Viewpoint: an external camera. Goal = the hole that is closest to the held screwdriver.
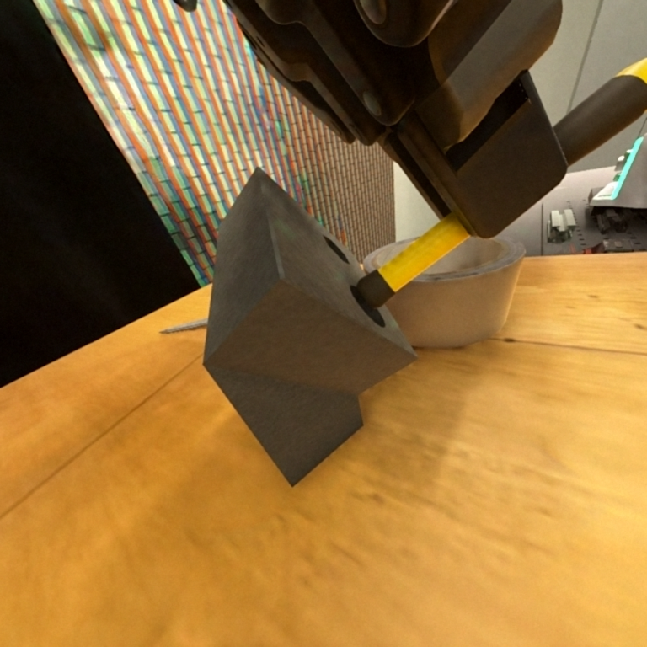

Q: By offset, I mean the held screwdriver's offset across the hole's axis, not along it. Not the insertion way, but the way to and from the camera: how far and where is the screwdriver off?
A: 4 mm too far from the camera

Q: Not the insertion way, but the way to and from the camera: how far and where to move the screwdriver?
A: 4 mm closer to the camera

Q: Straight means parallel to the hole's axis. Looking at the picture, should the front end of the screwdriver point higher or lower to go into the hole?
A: lower

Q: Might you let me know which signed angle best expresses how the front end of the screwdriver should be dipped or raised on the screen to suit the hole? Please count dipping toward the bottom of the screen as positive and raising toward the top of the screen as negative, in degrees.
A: +2.1°

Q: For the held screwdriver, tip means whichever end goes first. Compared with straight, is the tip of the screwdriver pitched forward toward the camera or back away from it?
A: The tip is pitched forward toward the camera.

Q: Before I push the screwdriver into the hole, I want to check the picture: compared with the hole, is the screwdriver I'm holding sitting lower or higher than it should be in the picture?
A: higher

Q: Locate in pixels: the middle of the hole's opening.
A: [368, 305]

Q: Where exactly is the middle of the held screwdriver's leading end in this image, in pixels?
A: [365, 296]

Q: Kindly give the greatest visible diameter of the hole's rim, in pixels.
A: 54 px

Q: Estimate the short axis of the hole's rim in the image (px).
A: 12 px

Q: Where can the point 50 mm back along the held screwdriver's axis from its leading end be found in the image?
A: [509, 186]

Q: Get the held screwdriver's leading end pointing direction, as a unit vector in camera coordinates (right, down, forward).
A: [-0.74, 0.58, 0.34]

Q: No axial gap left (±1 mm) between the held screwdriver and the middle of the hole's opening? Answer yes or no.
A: yes

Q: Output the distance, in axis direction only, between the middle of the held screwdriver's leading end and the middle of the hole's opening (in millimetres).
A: 1 mm

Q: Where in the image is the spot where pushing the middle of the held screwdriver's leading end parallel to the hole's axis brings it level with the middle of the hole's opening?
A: [364, 298]

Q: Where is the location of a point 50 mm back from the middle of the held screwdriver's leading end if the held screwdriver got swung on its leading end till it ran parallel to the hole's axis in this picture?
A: [511, 175]

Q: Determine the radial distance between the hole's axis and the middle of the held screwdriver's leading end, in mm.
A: 5 mm
